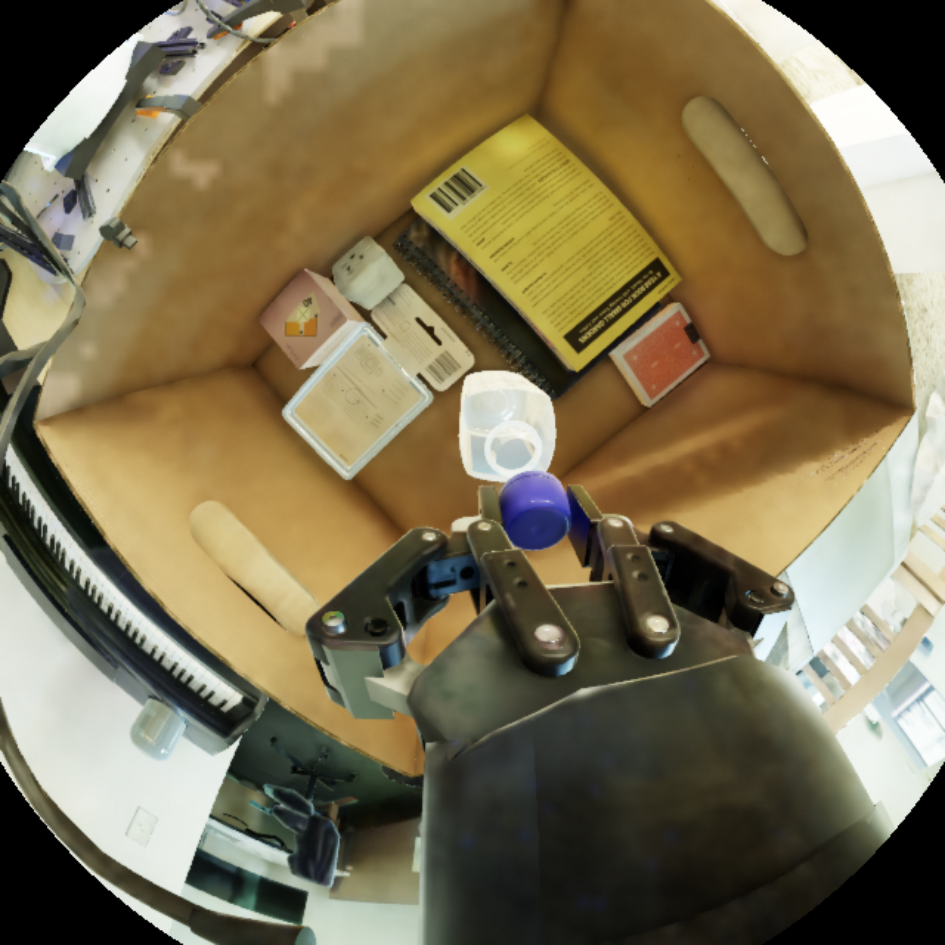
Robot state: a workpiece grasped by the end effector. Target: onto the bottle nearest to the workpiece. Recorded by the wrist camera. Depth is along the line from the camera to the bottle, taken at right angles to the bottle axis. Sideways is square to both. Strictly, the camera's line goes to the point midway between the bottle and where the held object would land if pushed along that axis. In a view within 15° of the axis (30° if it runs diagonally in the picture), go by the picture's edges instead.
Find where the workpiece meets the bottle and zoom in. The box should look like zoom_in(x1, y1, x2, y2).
zoom_in(450, 370, 620, 540)
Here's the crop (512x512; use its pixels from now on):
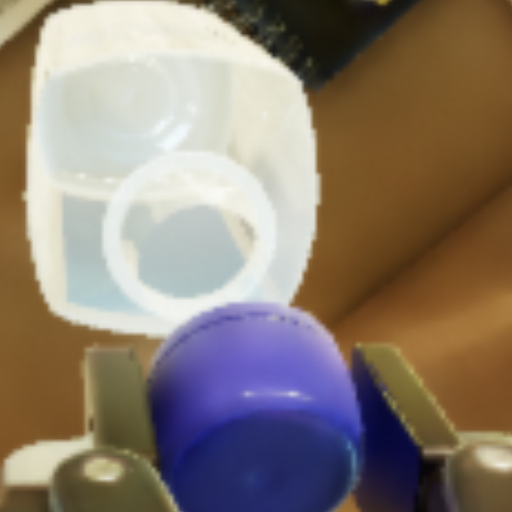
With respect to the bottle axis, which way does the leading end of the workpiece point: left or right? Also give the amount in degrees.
right, 6°
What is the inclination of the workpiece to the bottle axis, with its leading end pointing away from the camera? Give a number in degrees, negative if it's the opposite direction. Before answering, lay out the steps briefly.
Leading end at (243, 378)
20 mm back along its center line: (261, 468)
If it were straight, that would be at (266, 437)
The difference has a component of 29.3 px away from the camera
At about 6.27 px/mm, that's 29.3 / 6.27 = 4.7 mm
Its rear end leans asin(4.7 / 20) = 14° that way, so its leading end points toward the camera
Final answer: -14
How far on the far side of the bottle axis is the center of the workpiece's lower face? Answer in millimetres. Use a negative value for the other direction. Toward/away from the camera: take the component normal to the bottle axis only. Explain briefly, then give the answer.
Leading end at (243, 378), bottle at (201, 267)
Gap along the axis ≈ 31.5 mm
Pushed straight on, it lands at (215, 306)
Its miss has a component of 40.8 px away from the camera
Scale that way ≈ 5.29 px/mm
Offset = 40.8 / 5.29 = 7.7 mm
Final answer: 7.7
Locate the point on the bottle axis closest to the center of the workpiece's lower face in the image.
(228, 334)
